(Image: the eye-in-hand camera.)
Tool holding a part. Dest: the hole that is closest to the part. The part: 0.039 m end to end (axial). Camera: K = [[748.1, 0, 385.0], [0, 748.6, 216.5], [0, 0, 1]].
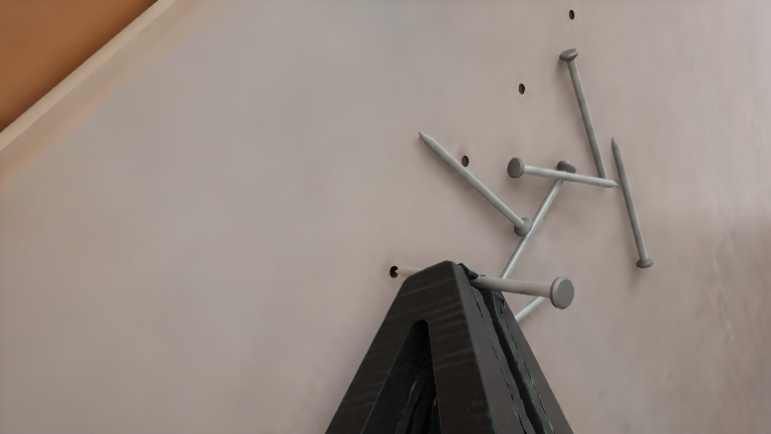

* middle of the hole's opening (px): (394, 271)
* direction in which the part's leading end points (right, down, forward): [-0.62, -0.02, 0.79]
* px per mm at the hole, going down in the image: 5.1
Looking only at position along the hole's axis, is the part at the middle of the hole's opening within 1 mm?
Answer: no
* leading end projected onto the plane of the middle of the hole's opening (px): (370, 268)
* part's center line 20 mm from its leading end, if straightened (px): (480, 281)
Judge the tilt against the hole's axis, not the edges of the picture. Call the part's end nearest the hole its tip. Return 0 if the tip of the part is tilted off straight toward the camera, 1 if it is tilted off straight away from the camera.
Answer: 1
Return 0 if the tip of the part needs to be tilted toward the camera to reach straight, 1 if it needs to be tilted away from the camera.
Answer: 0
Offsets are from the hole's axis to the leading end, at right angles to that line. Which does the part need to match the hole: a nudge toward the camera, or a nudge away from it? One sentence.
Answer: It needs a nudge away from the camera.
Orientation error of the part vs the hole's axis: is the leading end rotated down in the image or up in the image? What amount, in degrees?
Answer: 0°
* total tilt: 5°
